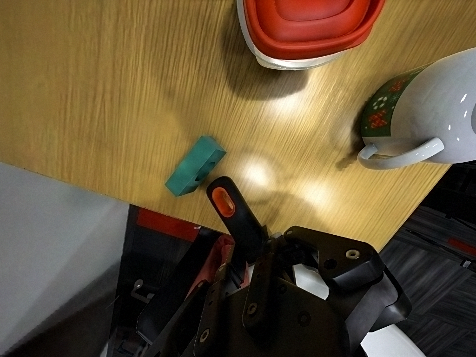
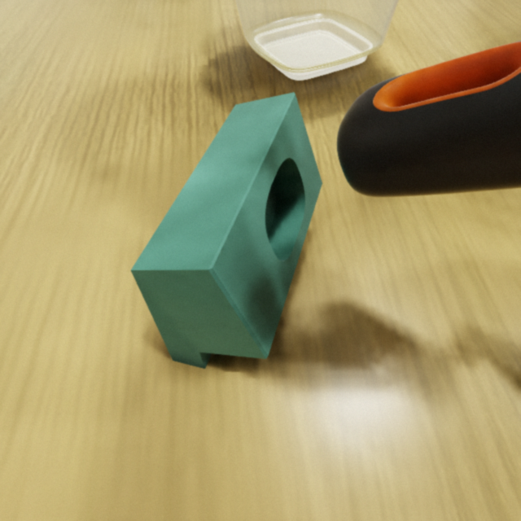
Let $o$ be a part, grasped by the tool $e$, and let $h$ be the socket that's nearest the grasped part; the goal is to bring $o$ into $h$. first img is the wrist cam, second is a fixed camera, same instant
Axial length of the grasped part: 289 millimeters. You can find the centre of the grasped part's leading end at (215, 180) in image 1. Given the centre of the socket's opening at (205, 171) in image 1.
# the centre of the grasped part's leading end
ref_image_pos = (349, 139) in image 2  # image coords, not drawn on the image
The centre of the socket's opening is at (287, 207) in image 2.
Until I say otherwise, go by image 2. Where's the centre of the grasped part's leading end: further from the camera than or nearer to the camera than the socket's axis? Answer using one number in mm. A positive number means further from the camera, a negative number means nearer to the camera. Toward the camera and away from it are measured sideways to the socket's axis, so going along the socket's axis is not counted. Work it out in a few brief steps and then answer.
Image 2: leading end at (349, 139), socket at (287, 207)
Image 1: leading end at (215, 180), socket at (205, 171)
Let g be the gap along the axis, d the offset away from image 2's camera, and s the offset downward in image 2
s ≈ -19.2 mm
In image 2 it looks 19.9 mm out along the axis: 0.92 g + 0.38 d + 0.03 s = 19.9
In image 1 it looks 0.9 mm across the axis (right is positive): 0.97 d - 0.24 s = 0.9
Solving: g = 23.8 mm, d = -3.8 mm
So: -3.8
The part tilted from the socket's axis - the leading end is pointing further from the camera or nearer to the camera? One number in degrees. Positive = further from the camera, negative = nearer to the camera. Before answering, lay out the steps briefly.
If it were straight, the part would be seen about 76° from end-on
It's seen about 65° from end-on
Its back end leans 76 - 65 = 11° nearer to the camera, so its leading end points further from the camera
So: +11
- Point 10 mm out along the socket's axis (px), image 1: (210, 176)
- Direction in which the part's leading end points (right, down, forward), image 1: [-0.56, -0.82, 0.14]
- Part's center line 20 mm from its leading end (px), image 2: (418, 131)
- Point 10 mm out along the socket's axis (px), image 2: (315, 205)
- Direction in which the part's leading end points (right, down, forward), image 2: [-0.80, -0.08, 0.59]
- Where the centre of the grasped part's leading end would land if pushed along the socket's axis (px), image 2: (276, 149)
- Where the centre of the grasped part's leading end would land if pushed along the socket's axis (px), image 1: (202, 167)
